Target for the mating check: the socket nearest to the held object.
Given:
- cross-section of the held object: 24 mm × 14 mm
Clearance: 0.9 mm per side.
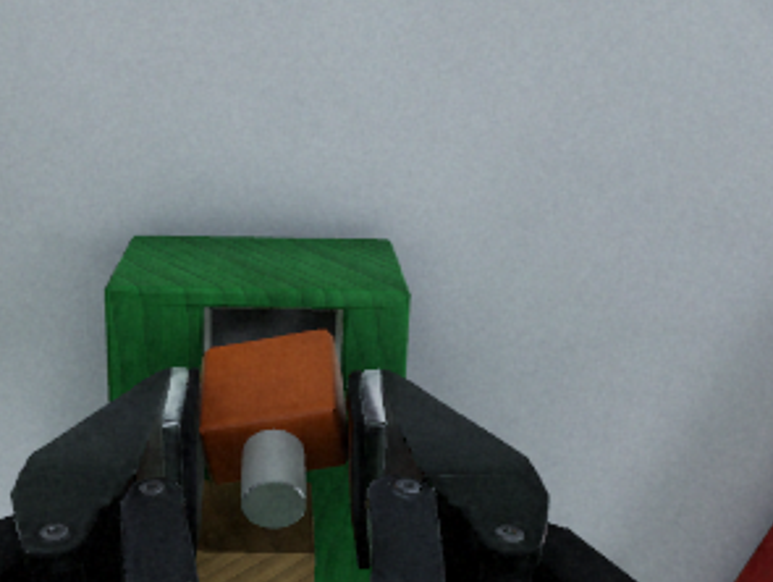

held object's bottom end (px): [272, 363]
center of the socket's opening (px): [272, 349]
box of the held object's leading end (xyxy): [203, 323, 340, 400]
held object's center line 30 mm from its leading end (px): [273, 478]
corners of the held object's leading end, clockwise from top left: [203, 345], [328, 323], [340, 380], [219, 400]
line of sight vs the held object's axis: 37°
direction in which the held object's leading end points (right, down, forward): [0.00, -0.50, 0.87]
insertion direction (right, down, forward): [0.02, -0.30, 0.95]
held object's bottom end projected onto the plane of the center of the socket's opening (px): [273, 353]
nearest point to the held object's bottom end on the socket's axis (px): [272, 359]
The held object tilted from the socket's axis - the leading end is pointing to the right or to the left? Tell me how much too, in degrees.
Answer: left, 1°
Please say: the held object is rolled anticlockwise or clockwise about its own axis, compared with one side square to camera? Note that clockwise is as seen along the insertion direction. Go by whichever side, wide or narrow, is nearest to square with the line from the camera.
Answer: anticlockwise
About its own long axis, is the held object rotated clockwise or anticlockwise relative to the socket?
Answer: anticlockwise
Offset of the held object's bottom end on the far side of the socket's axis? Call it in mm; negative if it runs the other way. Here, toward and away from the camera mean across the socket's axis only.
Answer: 0.7
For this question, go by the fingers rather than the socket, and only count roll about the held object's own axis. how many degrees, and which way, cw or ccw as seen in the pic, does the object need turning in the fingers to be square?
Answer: 12° cw
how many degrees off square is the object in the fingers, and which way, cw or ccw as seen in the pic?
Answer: 12° ccw
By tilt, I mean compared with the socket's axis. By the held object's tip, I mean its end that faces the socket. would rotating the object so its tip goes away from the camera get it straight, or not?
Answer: yes
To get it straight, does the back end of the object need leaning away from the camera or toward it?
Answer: Toward the camera
